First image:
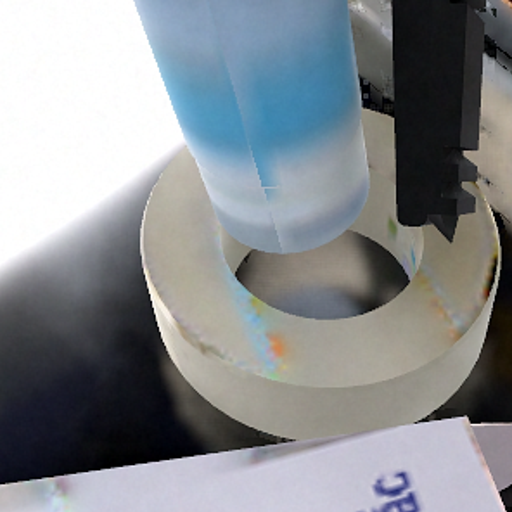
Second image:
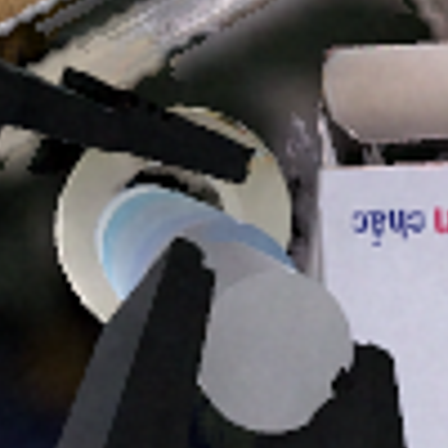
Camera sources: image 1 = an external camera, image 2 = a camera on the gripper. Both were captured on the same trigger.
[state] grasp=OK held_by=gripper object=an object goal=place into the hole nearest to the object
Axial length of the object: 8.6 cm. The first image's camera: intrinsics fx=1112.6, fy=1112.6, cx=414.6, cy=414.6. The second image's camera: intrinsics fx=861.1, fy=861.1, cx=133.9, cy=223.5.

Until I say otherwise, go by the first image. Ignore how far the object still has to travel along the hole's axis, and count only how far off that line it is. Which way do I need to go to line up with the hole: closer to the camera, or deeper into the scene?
Closer to the camera.
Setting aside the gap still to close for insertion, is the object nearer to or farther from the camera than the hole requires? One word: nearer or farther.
farther
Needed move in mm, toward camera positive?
5.8 mm
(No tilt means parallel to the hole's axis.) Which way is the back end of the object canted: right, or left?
It's canted left.
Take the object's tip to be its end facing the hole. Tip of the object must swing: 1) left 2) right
1
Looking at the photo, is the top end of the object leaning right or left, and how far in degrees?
Left, 7°
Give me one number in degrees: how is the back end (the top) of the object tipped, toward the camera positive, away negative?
+2°
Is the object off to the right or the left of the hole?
It's off to the left.
